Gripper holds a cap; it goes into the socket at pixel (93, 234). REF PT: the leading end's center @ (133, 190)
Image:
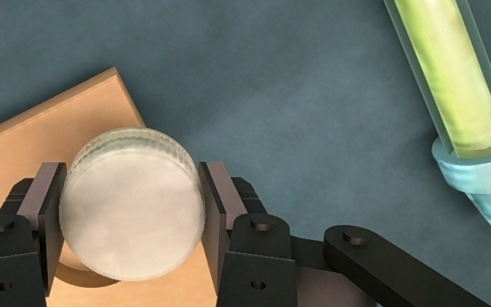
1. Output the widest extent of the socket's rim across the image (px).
121 px

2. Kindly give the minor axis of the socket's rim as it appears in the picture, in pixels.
109 px

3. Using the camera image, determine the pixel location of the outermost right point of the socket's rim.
(153, 230)

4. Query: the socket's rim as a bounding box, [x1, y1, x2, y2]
[32, 178, 153, 288]

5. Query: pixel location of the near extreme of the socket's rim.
(89, 178)

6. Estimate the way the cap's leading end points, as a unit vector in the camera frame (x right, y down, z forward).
[0.00, -0.23, 0.97]

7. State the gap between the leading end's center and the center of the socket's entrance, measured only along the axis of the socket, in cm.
2.4 cm

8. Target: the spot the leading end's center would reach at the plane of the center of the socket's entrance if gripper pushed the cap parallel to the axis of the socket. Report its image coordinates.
(128, 163)

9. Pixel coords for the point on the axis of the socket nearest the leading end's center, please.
(92, 271)

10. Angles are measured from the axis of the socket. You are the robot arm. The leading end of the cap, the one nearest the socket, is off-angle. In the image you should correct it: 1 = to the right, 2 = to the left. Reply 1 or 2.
2

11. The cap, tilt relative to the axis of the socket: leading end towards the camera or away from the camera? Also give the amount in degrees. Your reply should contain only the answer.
Away, 0.6°

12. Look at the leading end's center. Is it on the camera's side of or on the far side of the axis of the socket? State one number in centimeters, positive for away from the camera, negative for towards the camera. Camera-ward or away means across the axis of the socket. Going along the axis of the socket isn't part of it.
-2.7
